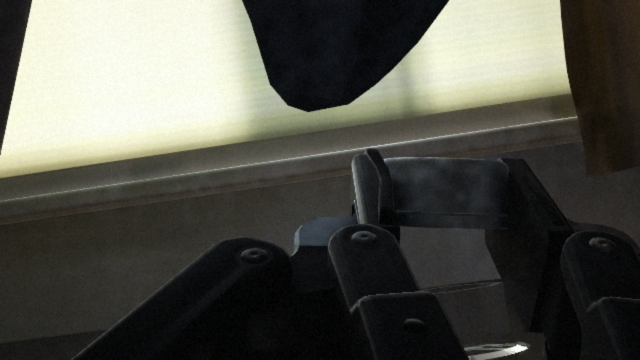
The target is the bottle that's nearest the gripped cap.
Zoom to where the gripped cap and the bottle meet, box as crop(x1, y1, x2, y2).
crop(330, 160, 530, 360)
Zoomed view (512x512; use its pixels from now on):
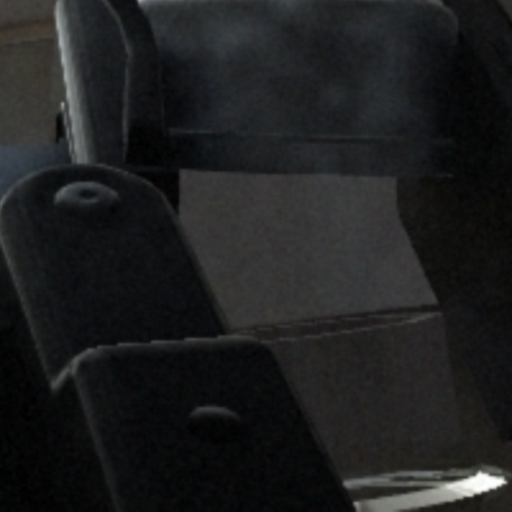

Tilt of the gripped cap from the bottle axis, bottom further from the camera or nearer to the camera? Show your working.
If it were straight, the gripped cap would be seen about 92° from end-on
It's seen about 88° from end-on
Its rear end leans 92 - 88 = 4° nearer to the camera, so its bottom points further from the camera
Final answer: further

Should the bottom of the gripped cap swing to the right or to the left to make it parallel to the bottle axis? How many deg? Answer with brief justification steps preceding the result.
Bottom at (283, 168)
10 mm back along its center line: (286, 50)
If it were straight, that would be at (266, 51)
The difference has a component of 19.9 px to the right
At about 11.87 px/mm, that's 19.9 / 11.87 = 1.7 mm
Its rear end leans asin(1.7 / 10) = 10° that way, so its bottom points to the left
Final answer: right, 10°
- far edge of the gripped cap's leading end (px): (283, 162)
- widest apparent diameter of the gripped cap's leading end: 342 px
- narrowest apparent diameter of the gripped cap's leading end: 14 px
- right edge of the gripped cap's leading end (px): (456, 174)
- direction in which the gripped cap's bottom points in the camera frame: [-0.03, 1.00, -0.02]
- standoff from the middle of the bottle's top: 13.5 mm
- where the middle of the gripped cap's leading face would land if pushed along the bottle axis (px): (305, 327)
